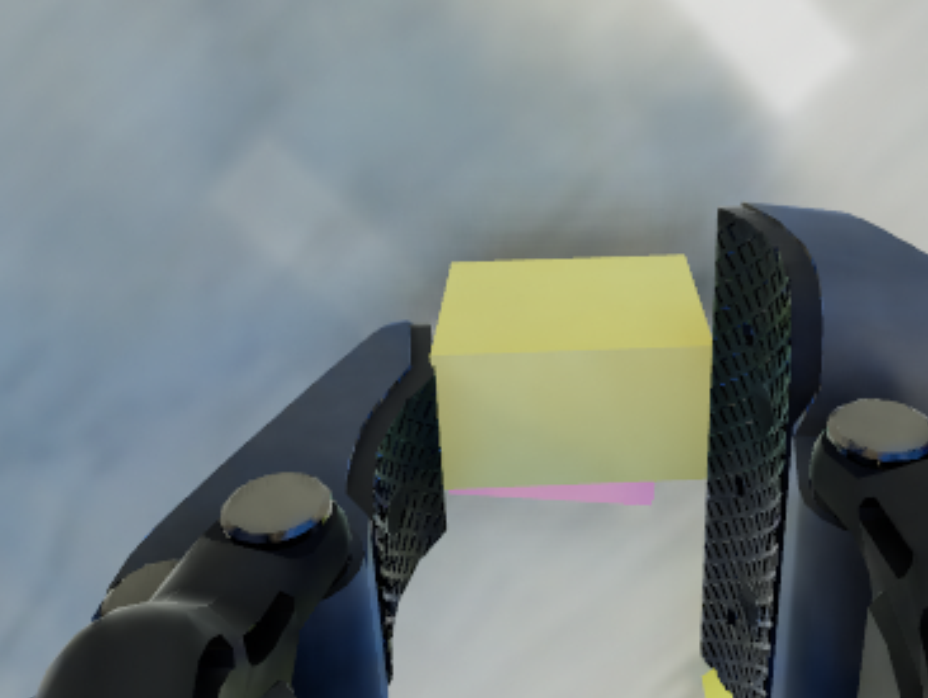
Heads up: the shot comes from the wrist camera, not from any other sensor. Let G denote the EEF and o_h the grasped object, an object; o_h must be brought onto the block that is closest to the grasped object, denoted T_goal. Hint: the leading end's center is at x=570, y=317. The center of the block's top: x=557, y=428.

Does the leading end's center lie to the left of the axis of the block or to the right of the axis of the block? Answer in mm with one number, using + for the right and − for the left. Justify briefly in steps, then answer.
Leading end at x=570, y=317, block at x=557, y=428
Gap along the axis ≈ 1.7 mm
Pushed straight on, it lands at x=570, y=311
Its miss has a component of 14.9 px to the right
Scale that way ≈ 7.31 px/mm
Offset = 14.9 / 7.31 = 2.0 mm
Answer: 2.0
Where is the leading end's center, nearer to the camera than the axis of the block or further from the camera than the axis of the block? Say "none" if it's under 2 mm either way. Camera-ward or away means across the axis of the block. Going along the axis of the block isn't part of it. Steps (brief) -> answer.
Leading end at x=570, y=317, block at x=557, y=428
Gap along the axis ≈ 1.7 mm
Pushed straight on, it lands at x=570, y=311
Its miss has a component of 116.0 px nearer to the camera
Scale that way ≈ 6.49 px/mm
Offset = 116.0 / 6.49 = 17.9 mm
Answer: Nearer
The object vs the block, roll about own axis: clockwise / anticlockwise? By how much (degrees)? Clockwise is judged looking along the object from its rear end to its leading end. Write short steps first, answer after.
Across its leading end, its midline runs from x=456, y=321 to x=684, y=313
Matched to the block, that would run from x=456, y=309 to x=683, y=325
So it's rolled about 7° anticlockwise
Answer: Anticlockwise, 7 degrees
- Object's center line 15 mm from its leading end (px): x=572, y=371
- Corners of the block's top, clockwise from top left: x=455, y=344, x=673, y=359, x=652, y=506, x=447, y=494
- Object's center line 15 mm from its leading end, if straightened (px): x=572, y=371
